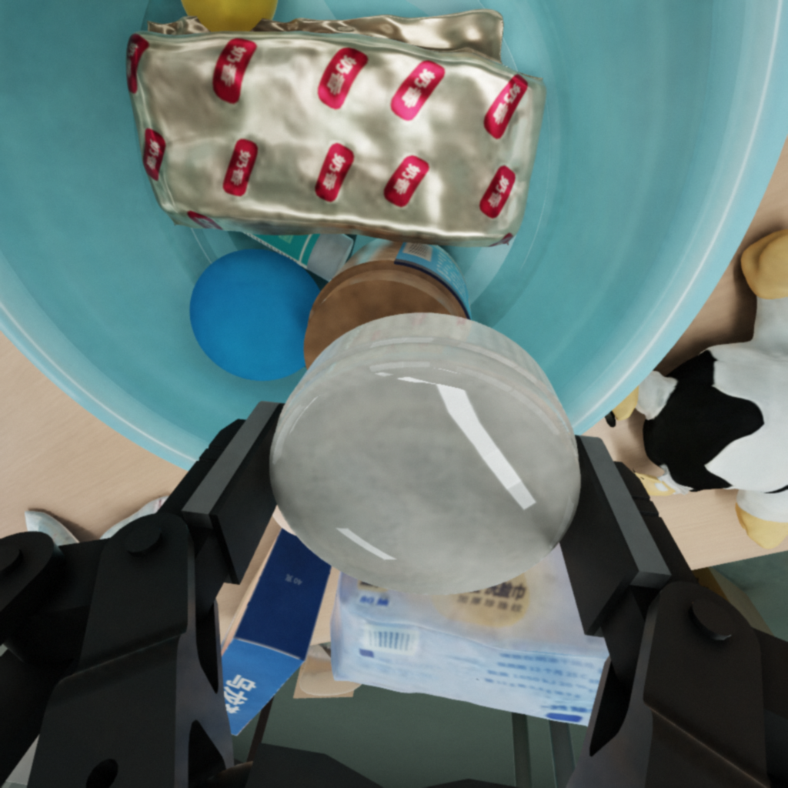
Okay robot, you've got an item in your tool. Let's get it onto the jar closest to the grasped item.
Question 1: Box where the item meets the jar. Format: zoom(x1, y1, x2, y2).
zoom(240, 100, 660, 520)
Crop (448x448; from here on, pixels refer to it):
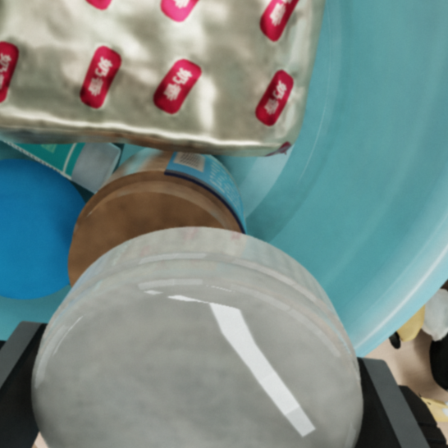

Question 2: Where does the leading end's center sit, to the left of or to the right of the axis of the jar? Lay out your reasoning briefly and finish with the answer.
Leading end at [194, 361], jar at [153, 279]
Gap along the axis ≈ 46.1 mm
Pushed straight on, it lands at [202, 276]
Its miss has a component of 47.6 px to the right
Scale that way ≈ 2.86 px/mm
Offset = 47.6 / 2.86 = 16.6 mm
Answer: right

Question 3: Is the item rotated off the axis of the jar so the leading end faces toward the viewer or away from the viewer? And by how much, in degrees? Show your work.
If it were straight, the item would be seen about 39° from end-on
It's seen about 37° from end-on
Its tail end leans 39 - 37 = 2° toward the viewer, so its leading end points away from the viewer
Answer: away, 2°

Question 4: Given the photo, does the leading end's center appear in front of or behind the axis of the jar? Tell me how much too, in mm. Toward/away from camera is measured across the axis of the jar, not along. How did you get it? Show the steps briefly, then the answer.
Leading end at [194, 361], jar at [153, 279]
Gap along the axis ≈ 46.1 mm
Pushed straight on, it lands at [202, 276]
Its miss has a component of 12.5 px toward the viewer
Scale that way ≈ 2.53 px/mm
Offset = 12.5 / 2.53 = 4.9 mm
Answer: in front, 4.9 mm
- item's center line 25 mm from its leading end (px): [188, 436]
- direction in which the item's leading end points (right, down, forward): [0.12, -0.50, 0.86]
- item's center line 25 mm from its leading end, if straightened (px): [187, 440]
